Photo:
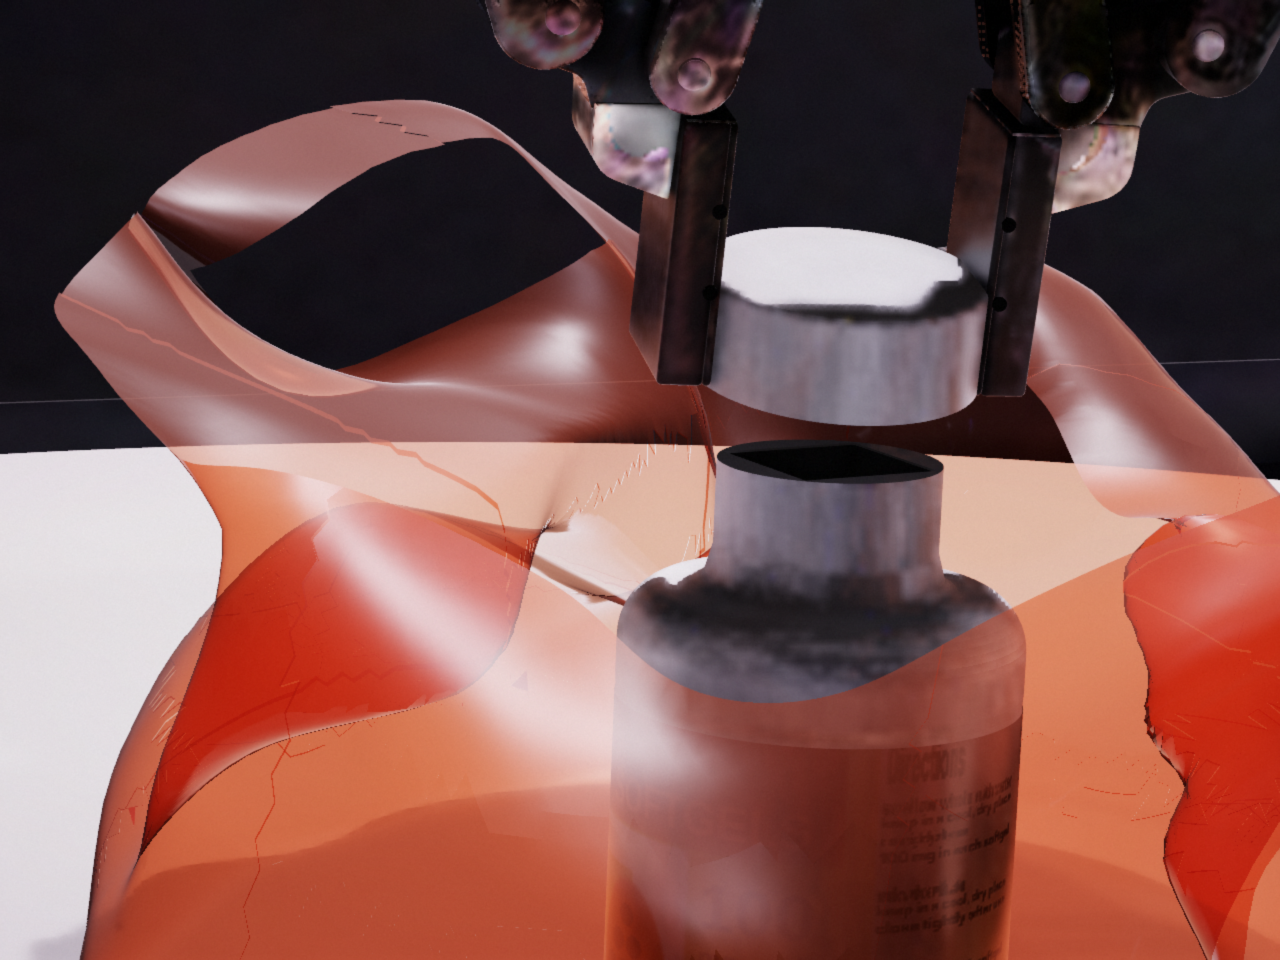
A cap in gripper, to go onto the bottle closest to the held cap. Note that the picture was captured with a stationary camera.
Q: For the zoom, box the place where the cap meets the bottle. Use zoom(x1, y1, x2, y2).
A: zoom(710, 110, 1140, 540)
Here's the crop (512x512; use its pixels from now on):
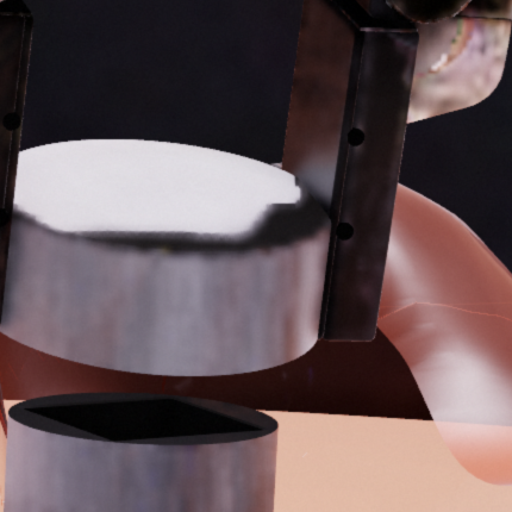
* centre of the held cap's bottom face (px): (146, 313)
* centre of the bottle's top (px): (142, 417)
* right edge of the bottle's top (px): (279, 423)
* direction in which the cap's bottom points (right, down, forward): [-0.08, 0.93, 0.37]
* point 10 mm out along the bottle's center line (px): (146, 330)
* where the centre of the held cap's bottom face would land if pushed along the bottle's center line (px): (142, 414)
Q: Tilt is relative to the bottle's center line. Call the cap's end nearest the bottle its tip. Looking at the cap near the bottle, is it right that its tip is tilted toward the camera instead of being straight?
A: No
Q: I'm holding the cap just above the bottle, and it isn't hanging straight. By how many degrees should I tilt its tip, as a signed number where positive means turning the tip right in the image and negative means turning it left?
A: 3.4°
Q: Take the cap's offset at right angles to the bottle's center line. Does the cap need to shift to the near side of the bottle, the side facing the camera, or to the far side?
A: near
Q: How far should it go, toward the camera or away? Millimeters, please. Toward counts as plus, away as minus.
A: +1.6 mm
